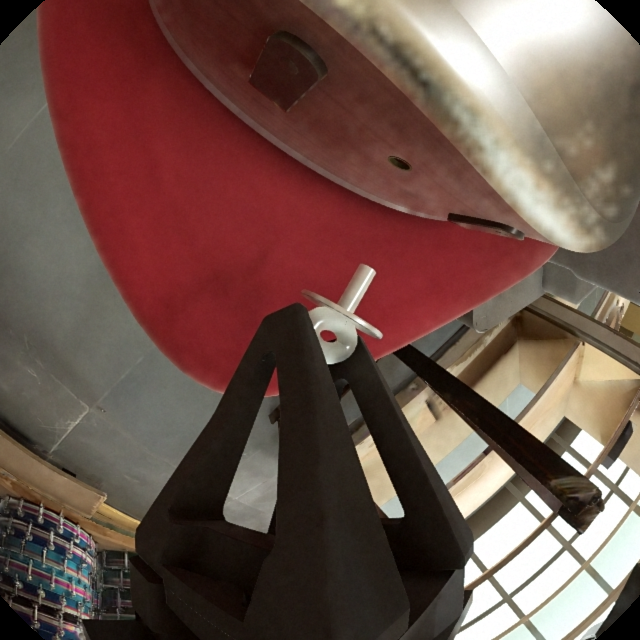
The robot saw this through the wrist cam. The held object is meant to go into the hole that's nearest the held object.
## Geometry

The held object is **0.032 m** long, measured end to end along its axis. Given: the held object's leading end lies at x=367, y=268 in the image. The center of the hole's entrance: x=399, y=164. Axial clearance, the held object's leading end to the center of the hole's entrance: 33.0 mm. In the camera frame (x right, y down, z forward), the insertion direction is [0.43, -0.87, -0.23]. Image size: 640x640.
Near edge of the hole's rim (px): x=401, y=160
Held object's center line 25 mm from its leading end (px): x=326, y=341
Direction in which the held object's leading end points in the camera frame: [0.50, -0.87, 0.01]
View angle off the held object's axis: 76 degrees
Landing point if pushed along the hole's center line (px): x=413, y=174

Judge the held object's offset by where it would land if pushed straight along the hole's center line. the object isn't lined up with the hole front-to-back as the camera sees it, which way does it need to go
forward, toward the camera

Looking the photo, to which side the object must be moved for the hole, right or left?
Left

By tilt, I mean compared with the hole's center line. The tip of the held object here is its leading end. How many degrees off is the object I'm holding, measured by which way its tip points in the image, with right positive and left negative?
3°

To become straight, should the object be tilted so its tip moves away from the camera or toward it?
It should be tilted so its tip moves toward the camera.

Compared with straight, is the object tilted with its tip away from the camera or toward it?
It's tilted with its tip away from the camera.
